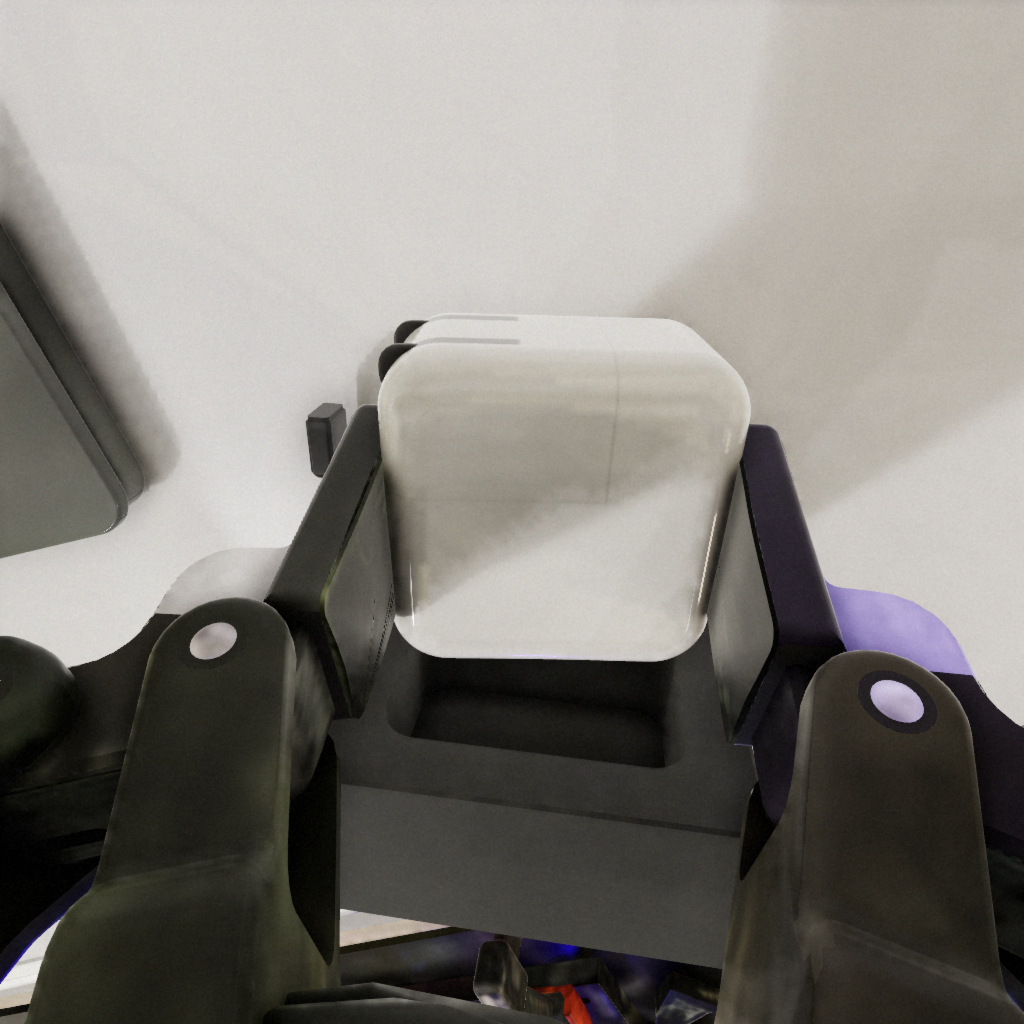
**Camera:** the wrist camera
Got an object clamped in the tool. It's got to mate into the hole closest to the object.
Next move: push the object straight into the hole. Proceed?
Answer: No. Turn the object 8° clockwise, as seen from its back end. Then push it straight in.

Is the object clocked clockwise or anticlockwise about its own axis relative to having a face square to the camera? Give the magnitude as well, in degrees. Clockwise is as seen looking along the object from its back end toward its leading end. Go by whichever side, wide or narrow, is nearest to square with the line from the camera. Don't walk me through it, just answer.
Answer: Anticlockwise, 5°

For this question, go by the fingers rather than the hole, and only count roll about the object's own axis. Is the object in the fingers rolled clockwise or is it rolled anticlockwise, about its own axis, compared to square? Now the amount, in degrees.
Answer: Anticlockwise, 6°

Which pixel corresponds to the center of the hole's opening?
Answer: (539, 680)

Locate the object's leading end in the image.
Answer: (544, 614)

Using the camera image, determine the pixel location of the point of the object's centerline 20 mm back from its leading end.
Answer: (551, 504)

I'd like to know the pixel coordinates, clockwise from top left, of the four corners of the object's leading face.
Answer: (431, 569), (649, 573), (682, 670), (413, 665)

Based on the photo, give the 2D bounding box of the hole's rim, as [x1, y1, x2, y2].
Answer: [374, 611, 691, 772]

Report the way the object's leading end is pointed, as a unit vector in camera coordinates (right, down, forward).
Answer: [-0.03, 0.88, 0.48]

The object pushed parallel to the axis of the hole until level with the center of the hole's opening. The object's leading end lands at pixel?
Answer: (539, 680)
